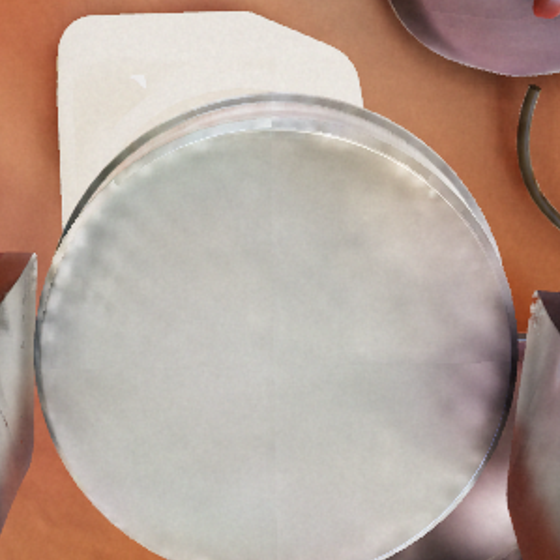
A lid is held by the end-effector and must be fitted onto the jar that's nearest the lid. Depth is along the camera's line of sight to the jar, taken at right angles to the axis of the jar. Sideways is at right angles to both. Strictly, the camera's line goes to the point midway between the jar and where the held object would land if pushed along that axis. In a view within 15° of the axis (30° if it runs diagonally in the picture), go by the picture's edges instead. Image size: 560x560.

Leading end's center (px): (275, 323)
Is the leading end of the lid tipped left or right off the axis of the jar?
Right
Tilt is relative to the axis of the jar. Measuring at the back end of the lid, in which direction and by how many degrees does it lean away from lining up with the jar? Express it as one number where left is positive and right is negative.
+9°
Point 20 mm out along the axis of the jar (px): (265, 290)
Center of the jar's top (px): (239, 242)
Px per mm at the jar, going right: 8.2
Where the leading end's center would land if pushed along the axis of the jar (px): (223, 228)
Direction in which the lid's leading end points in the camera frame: [0.04, -0.24, 0.97]
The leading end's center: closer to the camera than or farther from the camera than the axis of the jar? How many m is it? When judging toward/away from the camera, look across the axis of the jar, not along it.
Closer, 0.0025 m
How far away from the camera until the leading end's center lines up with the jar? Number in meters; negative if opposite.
0.0025
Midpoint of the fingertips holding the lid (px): (273, 361)
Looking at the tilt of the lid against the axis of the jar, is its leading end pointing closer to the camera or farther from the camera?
Farther
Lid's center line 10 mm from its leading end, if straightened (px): (294, 359)
